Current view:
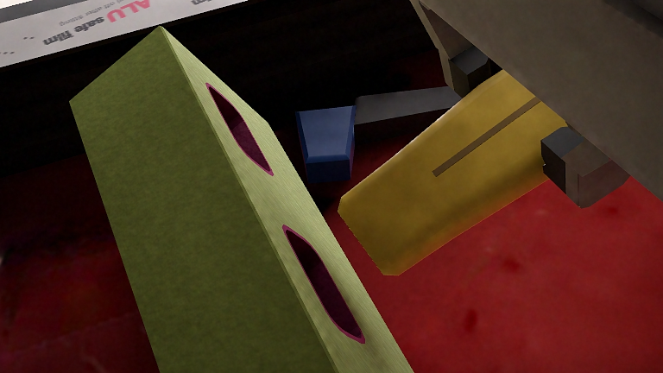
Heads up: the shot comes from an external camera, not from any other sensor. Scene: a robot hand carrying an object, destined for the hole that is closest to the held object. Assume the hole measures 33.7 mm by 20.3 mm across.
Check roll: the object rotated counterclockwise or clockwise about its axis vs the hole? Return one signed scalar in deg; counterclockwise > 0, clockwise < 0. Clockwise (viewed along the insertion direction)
+7

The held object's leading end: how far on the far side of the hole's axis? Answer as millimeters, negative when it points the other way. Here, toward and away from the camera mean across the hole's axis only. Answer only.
+14.7

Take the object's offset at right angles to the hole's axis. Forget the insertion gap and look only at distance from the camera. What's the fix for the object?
Move it toward the camera.

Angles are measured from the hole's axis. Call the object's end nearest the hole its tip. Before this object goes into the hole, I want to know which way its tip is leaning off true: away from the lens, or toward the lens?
Toward the lens

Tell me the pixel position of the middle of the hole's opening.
(322, 282)

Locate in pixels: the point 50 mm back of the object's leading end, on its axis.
(501, 141)

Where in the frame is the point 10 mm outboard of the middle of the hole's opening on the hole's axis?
(352, 260)

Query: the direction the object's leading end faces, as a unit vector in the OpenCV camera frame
[-0.81, 0.58, -0.02]

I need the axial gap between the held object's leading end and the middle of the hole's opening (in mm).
12.1 mm

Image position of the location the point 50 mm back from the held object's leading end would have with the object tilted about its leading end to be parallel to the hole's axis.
(503, 135)

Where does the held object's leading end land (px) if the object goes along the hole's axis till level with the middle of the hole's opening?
(326, 267)

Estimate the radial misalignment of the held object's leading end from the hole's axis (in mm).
15.0 mm
